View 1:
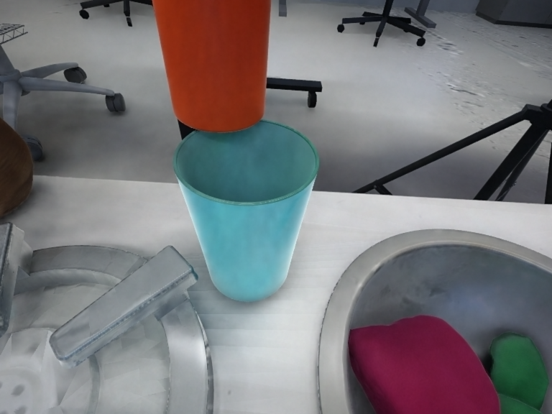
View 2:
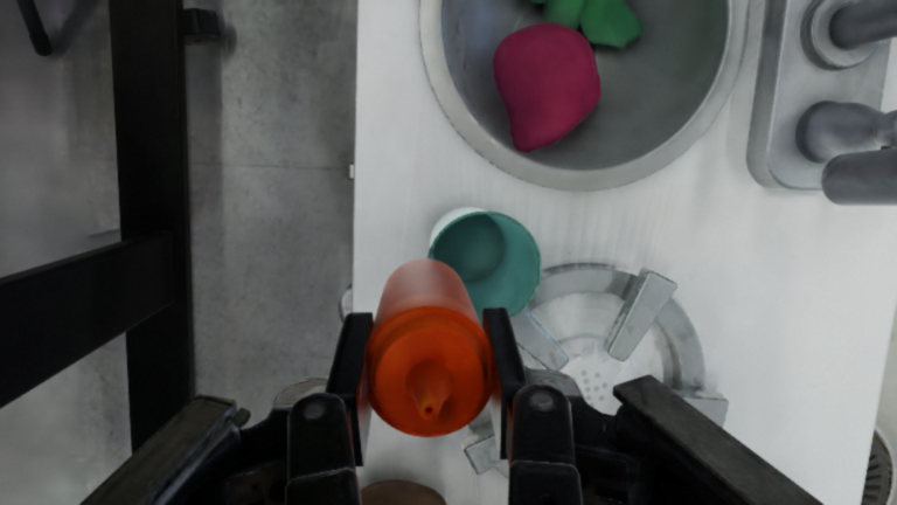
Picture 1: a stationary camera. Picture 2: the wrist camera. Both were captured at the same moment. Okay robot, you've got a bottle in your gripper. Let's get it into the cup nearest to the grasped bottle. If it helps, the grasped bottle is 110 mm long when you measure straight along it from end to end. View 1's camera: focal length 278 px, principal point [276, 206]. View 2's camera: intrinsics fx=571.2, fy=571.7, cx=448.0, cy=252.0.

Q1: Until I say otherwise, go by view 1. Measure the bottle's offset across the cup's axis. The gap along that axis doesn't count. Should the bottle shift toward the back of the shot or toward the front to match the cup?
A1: Toward the front
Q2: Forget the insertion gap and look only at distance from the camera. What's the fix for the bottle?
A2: Move it toward the camera.
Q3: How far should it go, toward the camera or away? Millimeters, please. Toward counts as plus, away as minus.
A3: +25.5 mm
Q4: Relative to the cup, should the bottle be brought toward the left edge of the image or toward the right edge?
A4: It should be brought toward the right edge.
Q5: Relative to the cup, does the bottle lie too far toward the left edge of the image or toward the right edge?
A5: It lies too far toward the left edge.
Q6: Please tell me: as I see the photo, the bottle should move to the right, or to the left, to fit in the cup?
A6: To the right
